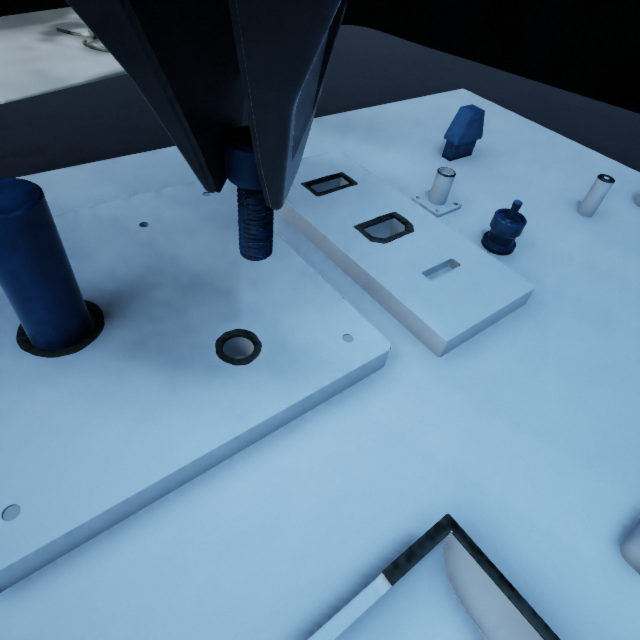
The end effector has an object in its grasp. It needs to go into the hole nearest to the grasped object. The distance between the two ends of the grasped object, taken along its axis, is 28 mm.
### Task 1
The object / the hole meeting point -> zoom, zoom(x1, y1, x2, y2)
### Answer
zoom(50, 130, 380, 460)
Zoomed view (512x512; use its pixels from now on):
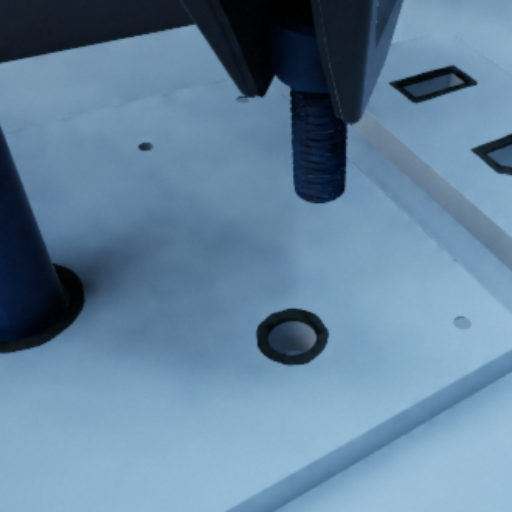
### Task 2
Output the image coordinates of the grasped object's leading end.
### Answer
(319, 186)
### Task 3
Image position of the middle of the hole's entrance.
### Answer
(292, 335)
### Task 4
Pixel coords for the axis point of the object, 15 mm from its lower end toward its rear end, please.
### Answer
(319, 102)
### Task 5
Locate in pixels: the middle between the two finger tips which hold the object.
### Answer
(312, 73)
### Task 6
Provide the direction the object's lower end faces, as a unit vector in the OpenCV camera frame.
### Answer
[-0.10, 0.68, 0.73]
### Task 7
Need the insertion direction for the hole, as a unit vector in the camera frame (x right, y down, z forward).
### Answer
[-0.11, 0.69, 0.72]
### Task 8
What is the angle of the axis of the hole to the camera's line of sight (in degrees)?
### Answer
40 degrees
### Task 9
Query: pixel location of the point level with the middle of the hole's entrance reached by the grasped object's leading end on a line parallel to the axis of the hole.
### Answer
(318, 317)
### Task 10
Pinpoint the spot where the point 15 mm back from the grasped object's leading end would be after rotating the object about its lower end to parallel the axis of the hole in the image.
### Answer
(320, 102)
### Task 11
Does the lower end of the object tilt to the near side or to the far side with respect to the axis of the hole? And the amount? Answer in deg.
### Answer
far side, 1 degree
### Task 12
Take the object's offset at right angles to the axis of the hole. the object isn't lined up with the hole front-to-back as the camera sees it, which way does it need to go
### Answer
forward, toward the camera
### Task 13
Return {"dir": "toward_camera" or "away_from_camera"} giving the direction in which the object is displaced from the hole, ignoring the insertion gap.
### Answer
{"dir": "away_from_camera"}
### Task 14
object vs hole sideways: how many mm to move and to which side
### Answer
4.9 mm, left
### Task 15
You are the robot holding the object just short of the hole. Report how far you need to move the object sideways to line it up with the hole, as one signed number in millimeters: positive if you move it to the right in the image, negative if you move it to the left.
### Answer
-4.9 mm
